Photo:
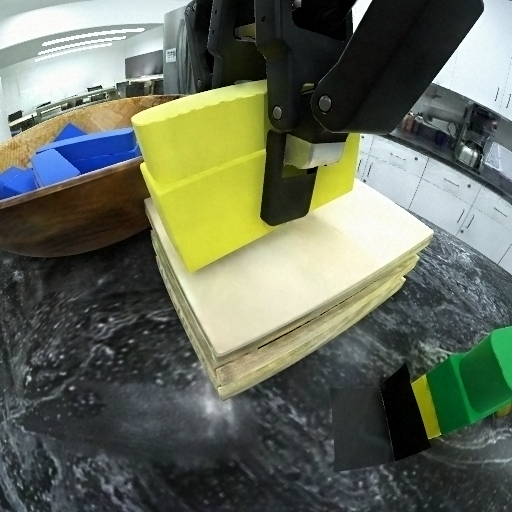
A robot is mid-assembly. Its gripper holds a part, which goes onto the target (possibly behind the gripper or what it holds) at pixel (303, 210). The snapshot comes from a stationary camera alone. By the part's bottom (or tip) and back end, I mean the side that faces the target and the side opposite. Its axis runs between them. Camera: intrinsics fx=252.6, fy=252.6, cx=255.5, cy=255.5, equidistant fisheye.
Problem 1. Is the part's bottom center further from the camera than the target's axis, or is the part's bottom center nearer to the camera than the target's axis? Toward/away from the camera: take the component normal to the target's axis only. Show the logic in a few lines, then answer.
Bottom at (265, 207), target at (303, 210)
Gap along the axis ≈ 10.4 mm
Pushed straight on, it lands at (263, 225)
Its miss has a component of 21.2 px nearer to the camera
Scale that way ≈ 0.98 px/mm
Offset = 21.2 / 0.98 = 21.6 mm
=> nearer
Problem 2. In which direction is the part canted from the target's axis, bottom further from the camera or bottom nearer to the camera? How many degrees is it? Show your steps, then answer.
If it were straight, the part would be seen about 59° from end-on
It's seen about 53° from end-on
Its back end leans 59 - 53 = 6° nearer to the camera, so its bottom points further from the camera
=> further, 6°
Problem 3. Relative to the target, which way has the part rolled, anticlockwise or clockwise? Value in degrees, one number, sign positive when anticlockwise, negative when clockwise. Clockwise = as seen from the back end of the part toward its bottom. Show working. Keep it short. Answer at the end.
Across its bottom, its midline runs from (176, 251) to (333, 178)
Matched to the target, that would run from (175, 249) to (334, 179)
So it's rolled about 2° anticlockwise
=> +2
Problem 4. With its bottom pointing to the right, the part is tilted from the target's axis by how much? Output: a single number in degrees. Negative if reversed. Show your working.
Bottom at (265, 207)
50 mm back along its center line: (257, 107)
If it were straight, that would be at (278, 105)
The difference has a component of 18.4 px to the left
At about 2.53 px/mm, that's 18.4 / 2.53 = 7.3 mm
Its back end leans asin(7.3 / 50) = 8° that way, so its bottom points to the right
=> +8
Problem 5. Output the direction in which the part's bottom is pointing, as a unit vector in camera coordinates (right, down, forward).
[0.09, 0.67, 0.74]
